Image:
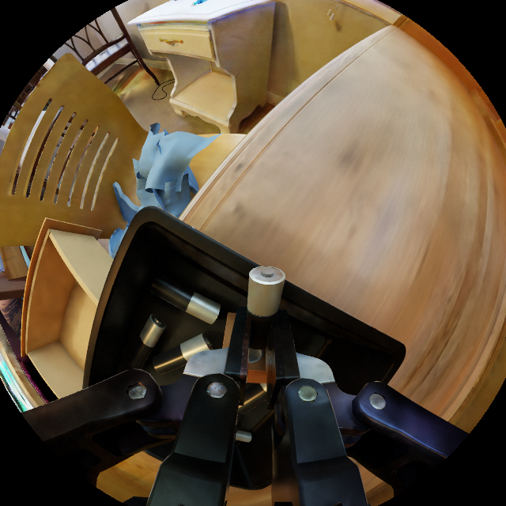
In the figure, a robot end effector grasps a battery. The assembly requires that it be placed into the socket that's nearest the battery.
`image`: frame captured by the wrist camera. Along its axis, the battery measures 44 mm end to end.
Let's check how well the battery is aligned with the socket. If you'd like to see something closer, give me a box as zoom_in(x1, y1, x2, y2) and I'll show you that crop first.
zoom_in(200, 260, 310, 370)
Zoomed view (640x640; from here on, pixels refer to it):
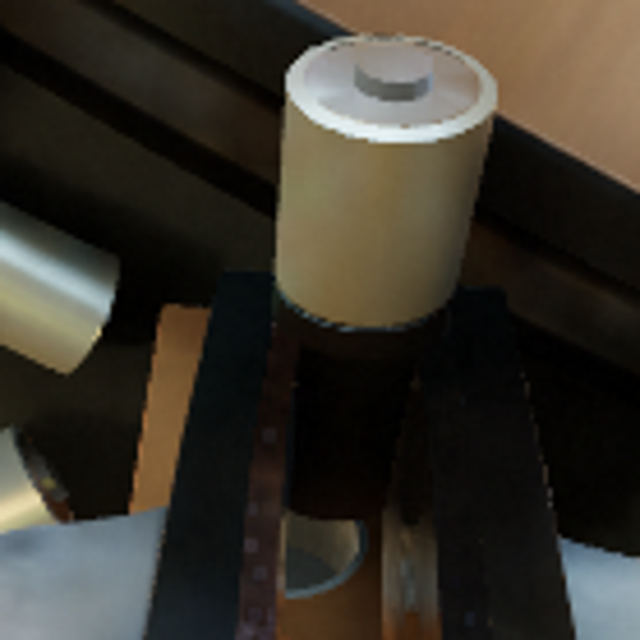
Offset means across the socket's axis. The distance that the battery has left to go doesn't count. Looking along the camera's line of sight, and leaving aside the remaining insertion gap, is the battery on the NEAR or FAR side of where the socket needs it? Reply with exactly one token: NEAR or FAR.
FAR
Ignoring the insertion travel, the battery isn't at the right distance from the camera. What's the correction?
Bring it closer to the camera.
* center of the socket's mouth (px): (276, 536)
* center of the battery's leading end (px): (335, 478)
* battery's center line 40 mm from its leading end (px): (388, 116)
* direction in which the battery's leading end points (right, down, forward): [-0.06, 0.84, 0.55]
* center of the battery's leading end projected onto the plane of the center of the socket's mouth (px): (326, 526)
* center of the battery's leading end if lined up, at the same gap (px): (282, 488)
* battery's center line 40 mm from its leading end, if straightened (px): (397, 113)
